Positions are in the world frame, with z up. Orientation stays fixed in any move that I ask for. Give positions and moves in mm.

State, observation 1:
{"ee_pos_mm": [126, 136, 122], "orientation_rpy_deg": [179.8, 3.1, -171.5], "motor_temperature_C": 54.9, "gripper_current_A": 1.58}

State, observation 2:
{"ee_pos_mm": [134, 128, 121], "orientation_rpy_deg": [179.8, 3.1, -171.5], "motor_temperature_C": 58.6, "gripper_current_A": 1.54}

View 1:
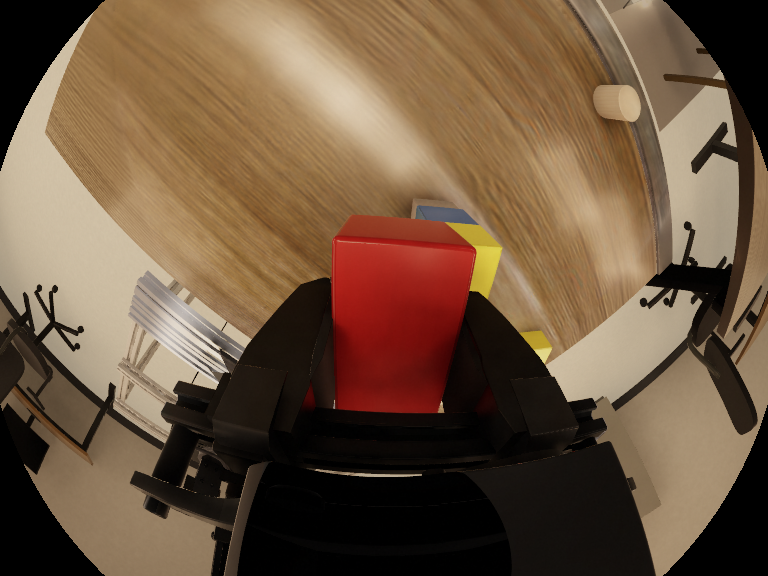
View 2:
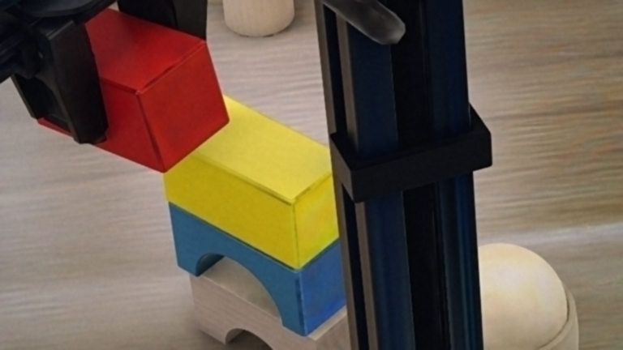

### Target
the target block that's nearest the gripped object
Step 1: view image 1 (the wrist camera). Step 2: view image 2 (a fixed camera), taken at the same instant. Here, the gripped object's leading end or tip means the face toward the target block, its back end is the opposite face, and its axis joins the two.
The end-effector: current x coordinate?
134

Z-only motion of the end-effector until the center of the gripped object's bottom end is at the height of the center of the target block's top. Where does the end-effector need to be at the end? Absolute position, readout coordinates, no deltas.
[134, 128, 97]

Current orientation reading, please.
[179.8, 3.1, -171.5]

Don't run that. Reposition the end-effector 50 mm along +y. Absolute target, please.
[134, 178, 121]
